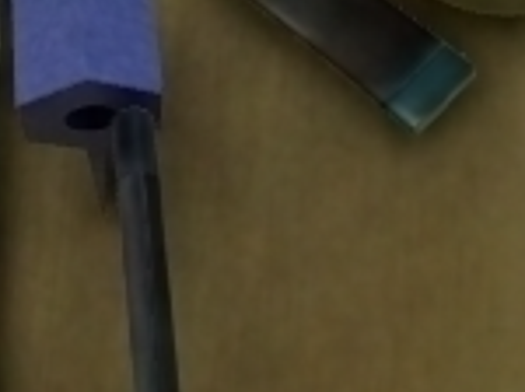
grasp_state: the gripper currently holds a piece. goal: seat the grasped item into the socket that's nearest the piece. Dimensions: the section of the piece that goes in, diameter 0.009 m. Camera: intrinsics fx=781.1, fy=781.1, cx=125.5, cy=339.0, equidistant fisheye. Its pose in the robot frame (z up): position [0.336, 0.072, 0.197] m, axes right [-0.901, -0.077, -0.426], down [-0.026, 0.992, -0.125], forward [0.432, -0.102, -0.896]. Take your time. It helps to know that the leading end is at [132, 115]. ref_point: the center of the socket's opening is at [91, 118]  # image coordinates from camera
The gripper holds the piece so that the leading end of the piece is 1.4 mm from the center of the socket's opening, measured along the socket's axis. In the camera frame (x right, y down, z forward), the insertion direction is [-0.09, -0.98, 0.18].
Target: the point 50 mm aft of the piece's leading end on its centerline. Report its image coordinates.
[153, 347]
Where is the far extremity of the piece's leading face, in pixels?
[132, 124]
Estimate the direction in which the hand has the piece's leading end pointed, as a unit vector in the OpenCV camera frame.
[-0.08, -0.98, 0.18]
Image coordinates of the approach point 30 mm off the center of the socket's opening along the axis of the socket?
[102, 250]
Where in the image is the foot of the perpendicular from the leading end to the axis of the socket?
[92, 124]
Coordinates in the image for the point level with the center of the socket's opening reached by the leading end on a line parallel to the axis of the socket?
[131, 109]
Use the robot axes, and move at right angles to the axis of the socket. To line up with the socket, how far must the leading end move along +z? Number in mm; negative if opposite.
1.0
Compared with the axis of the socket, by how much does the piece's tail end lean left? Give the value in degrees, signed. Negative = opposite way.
0
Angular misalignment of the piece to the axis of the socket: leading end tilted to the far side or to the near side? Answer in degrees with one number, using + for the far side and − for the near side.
0
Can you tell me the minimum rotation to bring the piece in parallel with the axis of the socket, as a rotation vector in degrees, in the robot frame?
[0, 0, 0]
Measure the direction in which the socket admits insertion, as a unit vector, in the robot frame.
[0.18, -0.98, 0.00]
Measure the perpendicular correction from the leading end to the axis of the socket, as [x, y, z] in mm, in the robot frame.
[8.9, 1.6, 1.0]
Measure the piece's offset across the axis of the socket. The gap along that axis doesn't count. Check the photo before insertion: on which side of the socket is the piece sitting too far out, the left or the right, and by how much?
The right, 8.7 mm
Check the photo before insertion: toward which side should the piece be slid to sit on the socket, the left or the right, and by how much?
The left, 8.7 mm
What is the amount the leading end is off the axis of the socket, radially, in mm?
9.1 mm
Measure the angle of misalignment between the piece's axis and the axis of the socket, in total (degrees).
0°
